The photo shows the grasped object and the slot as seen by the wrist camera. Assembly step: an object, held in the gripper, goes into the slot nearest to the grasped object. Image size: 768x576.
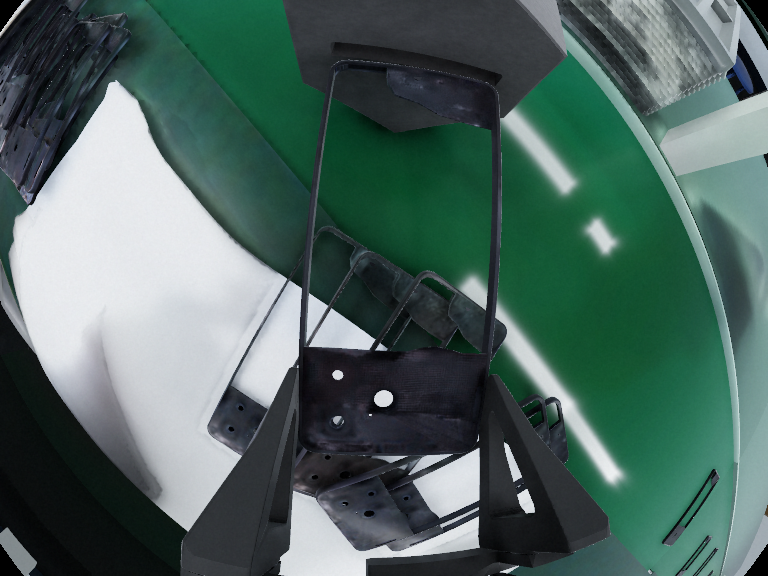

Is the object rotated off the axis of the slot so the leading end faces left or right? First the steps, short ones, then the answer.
Leading end at (417, 70)
50 mm back along its center line: (412, 166)
If it were straight, that would be at (405, 166)
The difference has a component of 6.7 px right
At about 2.46 px/mm, that's 6.7 / 2.46 = 2.7 mm
Its tail end leans asin(2.7 / 50) = 3° that way, so its leading end points left
=> Left
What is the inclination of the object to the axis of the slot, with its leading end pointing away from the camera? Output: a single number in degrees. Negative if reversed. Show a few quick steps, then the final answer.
If it were straight, the object would be seen about 52° from end-on
It's seen about 52° from end-on
Its tail end leans 52 - 52 = 0°
=> 0
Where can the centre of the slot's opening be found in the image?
(417, 60)
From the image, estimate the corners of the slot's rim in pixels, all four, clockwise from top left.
(330, 41), (503, 75), (495, 86), (331, 55)
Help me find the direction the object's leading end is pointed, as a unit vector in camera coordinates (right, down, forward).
[0.08, -1.00, -0.02]
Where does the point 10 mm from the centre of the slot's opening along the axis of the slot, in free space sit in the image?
(415, 75)
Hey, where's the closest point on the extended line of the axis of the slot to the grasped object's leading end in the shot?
(416, 72)
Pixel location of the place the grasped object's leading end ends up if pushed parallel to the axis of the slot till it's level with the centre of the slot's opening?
(418, 58)
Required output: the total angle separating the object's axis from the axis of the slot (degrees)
3
